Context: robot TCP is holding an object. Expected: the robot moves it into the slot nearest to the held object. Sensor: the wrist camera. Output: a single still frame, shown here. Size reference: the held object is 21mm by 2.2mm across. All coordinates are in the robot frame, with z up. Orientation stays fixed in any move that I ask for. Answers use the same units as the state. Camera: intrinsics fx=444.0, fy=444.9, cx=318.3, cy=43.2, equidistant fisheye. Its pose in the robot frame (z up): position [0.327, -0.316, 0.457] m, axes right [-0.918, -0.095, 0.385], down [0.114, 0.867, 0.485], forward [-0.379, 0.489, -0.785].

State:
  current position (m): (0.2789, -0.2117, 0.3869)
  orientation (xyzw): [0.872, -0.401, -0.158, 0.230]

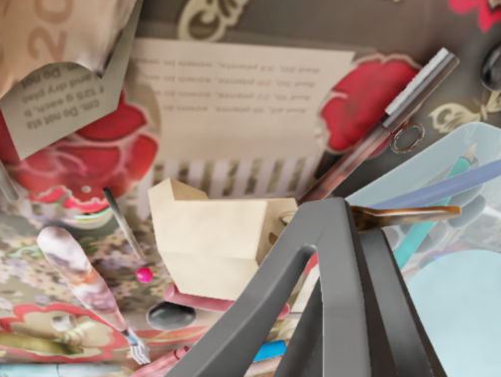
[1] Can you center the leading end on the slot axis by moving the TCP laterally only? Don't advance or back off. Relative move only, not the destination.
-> (0.0001, 0.0073, 0.0057)
